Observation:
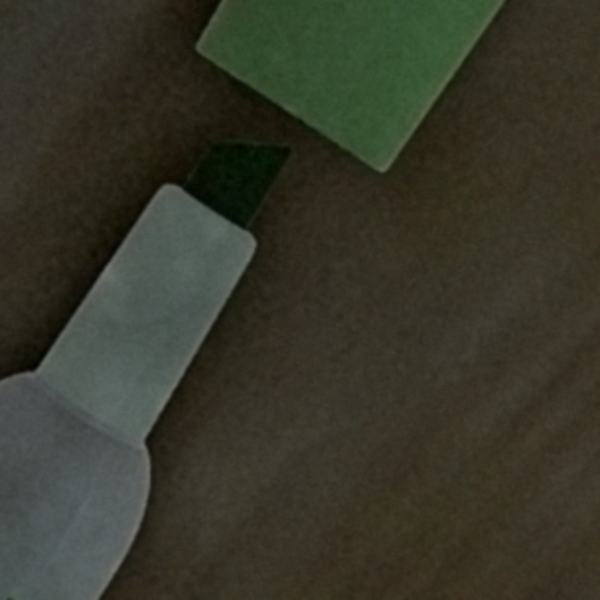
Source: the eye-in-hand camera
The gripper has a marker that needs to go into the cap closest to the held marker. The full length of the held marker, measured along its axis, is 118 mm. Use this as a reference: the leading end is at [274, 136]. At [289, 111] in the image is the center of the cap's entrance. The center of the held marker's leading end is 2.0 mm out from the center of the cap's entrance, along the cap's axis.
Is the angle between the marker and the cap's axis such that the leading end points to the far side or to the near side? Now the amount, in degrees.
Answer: 1° to the far side

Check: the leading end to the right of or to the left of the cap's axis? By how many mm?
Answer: 0.1 mm right

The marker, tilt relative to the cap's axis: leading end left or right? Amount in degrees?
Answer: 0°

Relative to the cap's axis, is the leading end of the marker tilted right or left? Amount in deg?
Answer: 0°
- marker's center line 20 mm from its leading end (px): [122, 377]
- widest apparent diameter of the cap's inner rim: 195 px
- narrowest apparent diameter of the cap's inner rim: 1 px
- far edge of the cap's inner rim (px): [289, 112]
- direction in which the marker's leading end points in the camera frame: [0.53, -0.82, -0.22]
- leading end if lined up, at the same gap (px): [273, 136]
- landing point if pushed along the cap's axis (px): [290, 112]
